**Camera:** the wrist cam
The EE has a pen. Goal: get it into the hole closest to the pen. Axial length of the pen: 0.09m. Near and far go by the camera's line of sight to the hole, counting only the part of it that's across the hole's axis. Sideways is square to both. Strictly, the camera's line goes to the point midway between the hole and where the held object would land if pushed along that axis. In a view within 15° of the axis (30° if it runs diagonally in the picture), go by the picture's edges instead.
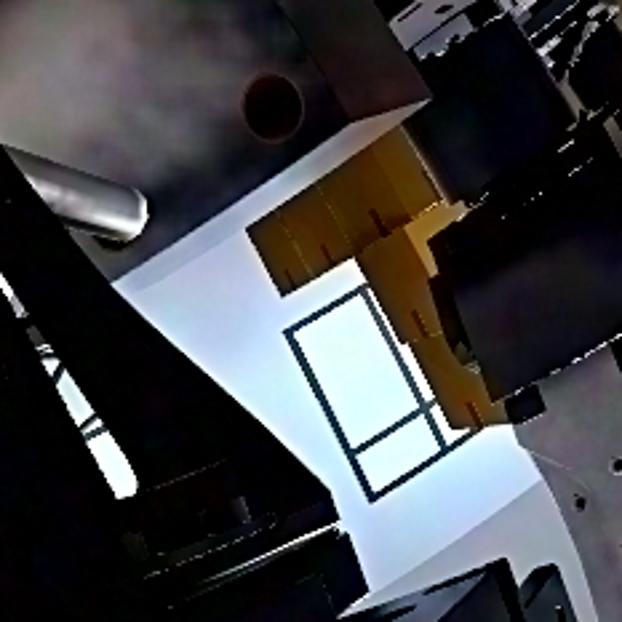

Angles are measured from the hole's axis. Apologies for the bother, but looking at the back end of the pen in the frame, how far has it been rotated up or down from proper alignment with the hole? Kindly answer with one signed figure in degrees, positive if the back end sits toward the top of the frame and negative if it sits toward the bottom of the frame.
+20°

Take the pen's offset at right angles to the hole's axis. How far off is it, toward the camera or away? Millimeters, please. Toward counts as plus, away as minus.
+7.4 mm

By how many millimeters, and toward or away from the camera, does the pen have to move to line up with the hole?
7.4 mm away from the camera.
